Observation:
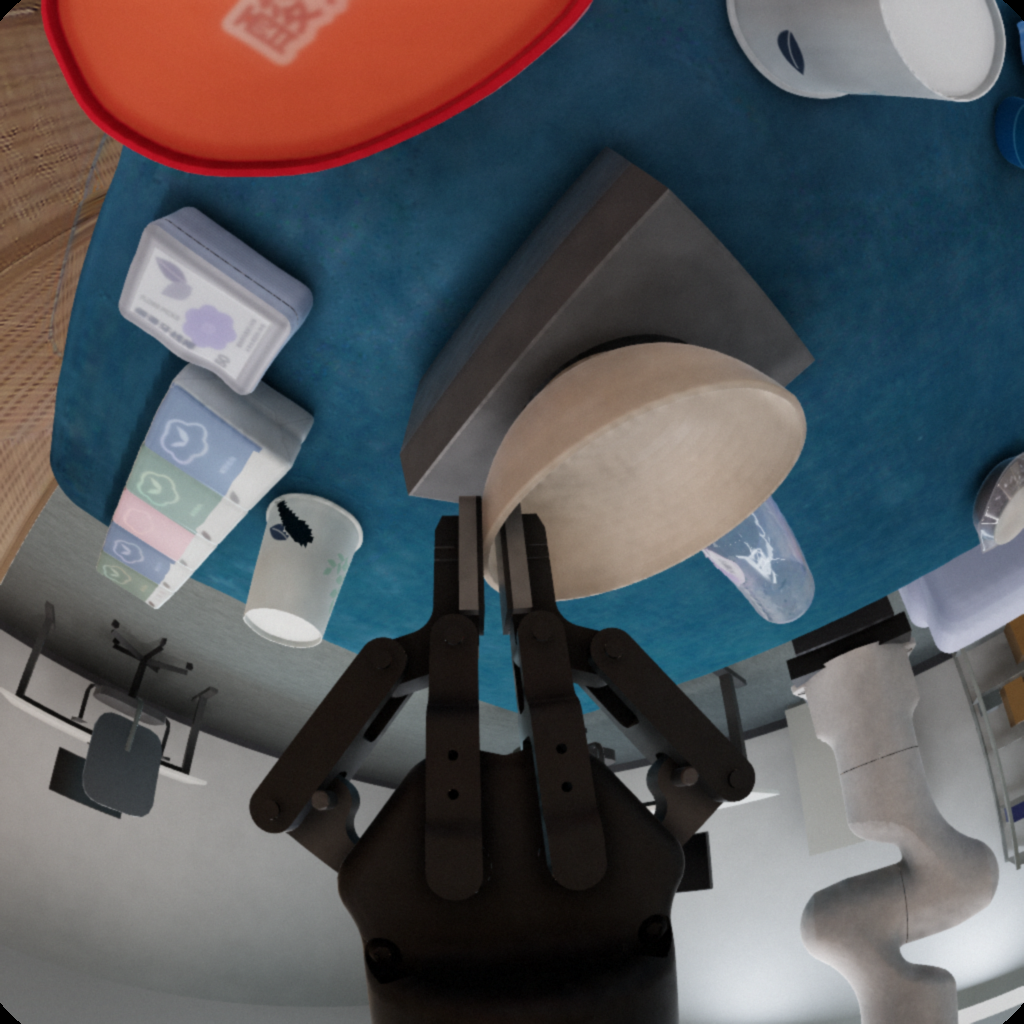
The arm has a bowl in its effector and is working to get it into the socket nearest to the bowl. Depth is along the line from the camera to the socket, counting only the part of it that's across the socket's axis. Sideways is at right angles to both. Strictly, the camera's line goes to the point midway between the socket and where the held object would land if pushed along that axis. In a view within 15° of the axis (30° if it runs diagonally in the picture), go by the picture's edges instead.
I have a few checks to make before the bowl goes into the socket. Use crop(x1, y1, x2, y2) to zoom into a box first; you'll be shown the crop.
crop(340, 180, 830, 670)
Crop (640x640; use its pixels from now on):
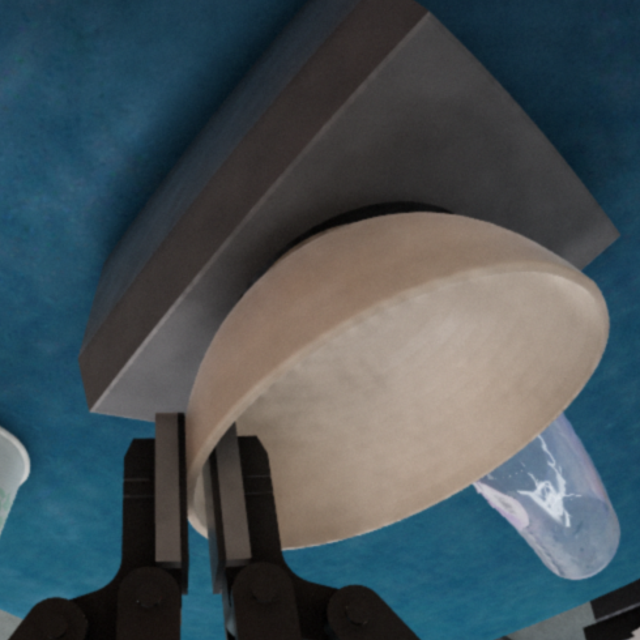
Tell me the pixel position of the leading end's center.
(338, 293)
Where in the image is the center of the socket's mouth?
(362, 307)
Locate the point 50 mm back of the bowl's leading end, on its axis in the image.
(414, 429)
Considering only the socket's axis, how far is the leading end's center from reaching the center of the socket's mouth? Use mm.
1 mm
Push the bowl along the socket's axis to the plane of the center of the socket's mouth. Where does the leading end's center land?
(336, 290)
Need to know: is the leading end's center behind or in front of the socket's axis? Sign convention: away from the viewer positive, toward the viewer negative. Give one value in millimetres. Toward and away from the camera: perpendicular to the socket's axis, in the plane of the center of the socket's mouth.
-14
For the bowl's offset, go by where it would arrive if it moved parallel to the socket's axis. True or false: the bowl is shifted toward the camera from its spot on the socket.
True
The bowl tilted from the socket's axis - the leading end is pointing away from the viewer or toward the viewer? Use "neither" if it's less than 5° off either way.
neither
